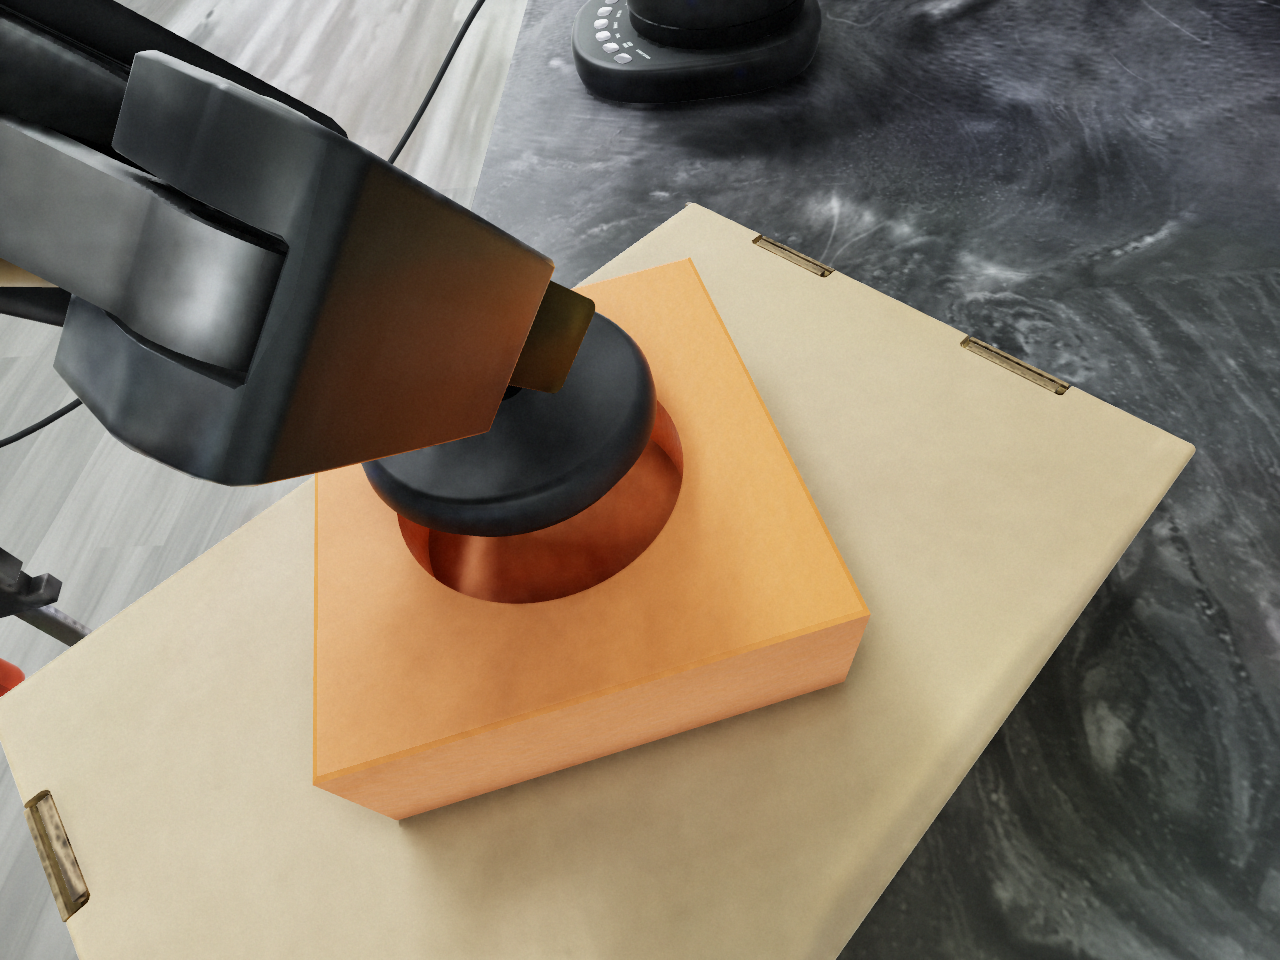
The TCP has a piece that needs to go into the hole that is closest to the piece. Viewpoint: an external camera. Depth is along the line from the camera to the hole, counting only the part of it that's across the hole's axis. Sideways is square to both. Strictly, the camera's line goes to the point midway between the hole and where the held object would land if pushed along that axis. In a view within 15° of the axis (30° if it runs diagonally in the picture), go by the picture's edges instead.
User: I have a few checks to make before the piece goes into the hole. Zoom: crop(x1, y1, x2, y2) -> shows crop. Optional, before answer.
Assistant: crop(260, 220, 830, 790)
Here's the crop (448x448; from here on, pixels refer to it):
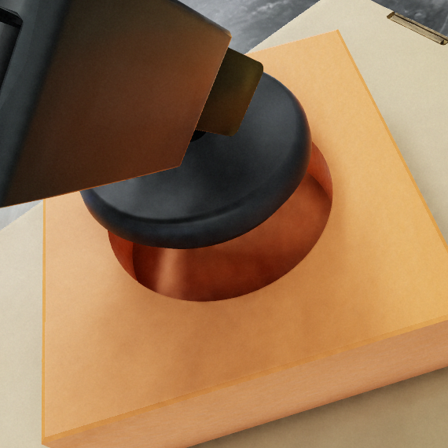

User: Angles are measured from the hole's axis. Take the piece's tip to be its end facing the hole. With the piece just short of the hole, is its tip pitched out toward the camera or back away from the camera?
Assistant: Out toward the camera

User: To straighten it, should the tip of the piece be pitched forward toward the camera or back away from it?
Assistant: The tip should be pitched back away from the camera.

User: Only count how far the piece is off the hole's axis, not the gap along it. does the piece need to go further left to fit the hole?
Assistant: no

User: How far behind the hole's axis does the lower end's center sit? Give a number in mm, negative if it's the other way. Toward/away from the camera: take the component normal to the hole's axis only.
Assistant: 10

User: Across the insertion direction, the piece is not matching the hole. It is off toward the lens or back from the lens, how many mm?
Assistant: Back from the lens, 10 mm.

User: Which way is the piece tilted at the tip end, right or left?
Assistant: Left

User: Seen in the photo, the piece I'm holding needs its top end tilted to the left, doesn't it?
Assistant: Yes
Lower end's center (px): (200, 165)
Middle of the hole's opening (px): (219, 196)
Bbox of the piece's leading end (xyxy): [101, 98, 300, 248]
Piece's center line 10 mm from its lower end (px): (193, 144)
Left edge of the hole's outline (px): (109, 239)
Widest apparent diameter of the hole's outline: 231 px
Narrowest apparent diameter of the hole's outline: 181 px
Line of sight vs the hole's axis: 38°
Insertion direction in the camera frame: [0.11, 0.56, 0.82]
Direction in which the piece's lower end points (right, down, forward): [0.09, 0.61, 0.78]
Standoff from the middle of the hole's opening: 7 mm
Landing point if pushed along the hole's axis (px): (205, 177)
